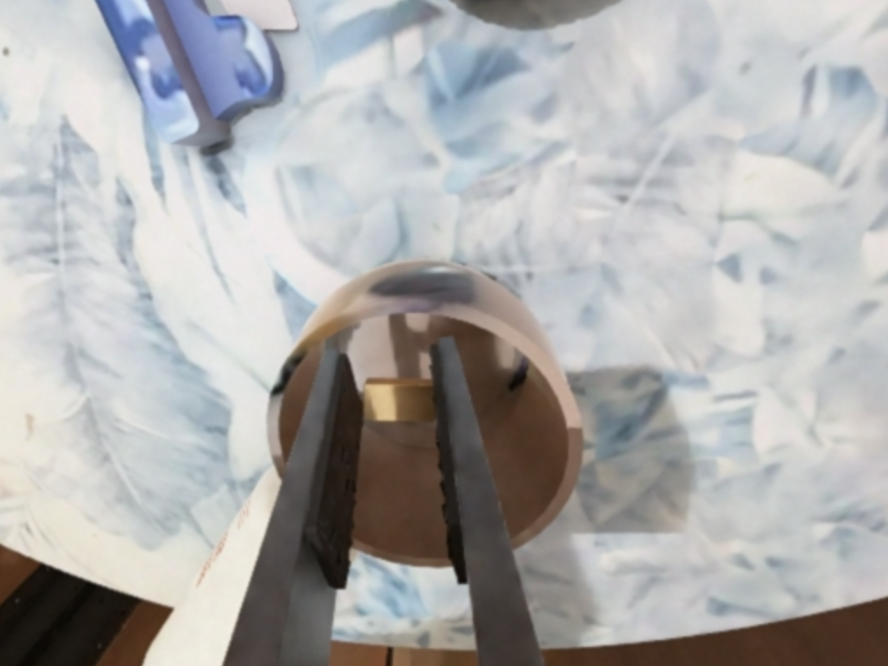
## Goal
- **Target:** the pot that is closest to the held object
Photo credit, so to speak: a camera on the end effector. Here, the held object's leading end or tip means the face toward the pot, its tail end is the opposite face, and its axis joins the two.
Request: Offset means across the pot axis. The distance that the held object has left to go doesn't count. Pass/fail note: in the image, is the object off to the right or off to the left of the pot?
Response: Off to the left
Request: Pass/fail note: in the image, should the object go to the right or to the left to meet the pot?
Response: To the right
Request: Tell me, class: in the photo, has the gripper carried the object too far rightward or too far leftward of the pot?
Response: It has carried it too far leftward.
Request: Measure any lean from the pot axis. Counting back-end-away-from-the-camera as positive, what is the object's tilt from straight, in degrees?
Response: -11 degrees
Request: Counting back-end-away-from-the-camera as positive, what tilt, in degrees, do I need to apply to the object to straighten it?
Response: 11 degrees
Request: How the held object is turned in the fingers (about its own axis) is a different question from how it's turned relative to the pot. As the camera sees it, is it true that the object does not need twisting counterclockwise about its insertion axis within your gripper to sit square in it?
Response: No
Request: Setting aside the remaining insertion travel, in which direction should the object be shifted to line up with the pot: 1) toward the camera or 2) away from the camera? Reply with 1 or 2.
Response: 2
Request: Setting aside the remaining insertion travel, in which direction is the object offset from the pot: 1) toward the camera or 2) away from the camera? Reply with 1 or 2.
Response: 1
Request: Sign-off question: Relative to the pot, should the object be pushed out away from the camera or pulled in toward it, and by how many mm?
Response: Out away from the camera, 21 mm
